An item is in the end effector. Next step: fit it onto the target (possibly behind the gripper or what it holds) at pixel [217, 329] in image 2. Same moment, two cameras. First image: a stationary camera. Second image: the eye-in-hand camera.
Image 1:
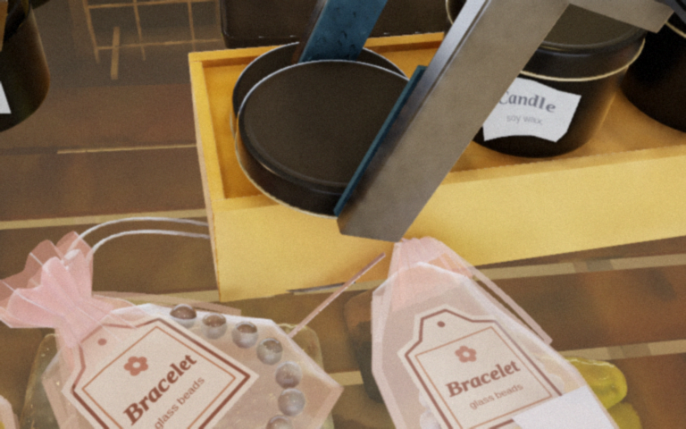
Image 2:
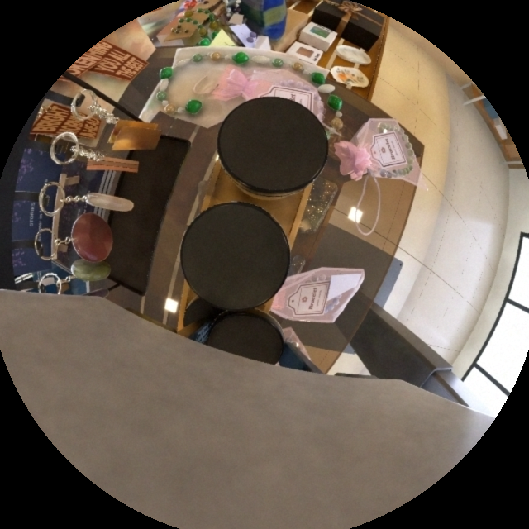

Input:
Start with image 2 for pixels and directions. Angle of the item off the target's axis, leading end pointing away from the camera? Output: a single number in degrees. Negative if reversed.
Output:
1
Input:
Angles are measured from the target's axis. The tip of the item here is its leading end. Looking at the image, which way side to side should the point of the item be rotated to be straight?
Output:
Left
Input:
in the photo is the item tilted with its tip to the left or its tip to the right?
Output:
right
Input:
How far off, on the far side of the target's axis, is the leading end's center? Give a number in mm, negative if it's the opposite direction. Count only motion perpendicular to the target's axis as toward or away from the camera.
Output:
4
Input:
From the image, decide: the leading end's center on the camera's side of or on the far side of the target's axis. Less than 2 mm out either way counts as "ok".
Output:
far side
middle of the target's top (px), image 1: [326, 97]
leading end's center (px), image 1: [340, 144]
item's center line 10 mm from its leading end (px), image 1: [342, 120]
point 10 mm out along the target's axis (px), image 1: [328, 75]
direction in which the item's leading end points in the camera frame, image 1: [-0.07, 0.69, 0.72]
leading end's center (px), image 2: [246, 340]
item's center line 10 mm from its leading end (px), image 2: [244, 347]
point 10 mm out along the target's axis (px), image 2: [215, 335]
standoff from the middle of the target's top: 4 mm
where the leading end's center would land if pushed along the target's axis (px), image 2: [246, 338]
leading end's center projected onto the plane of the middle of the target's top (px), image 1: [339, 153]
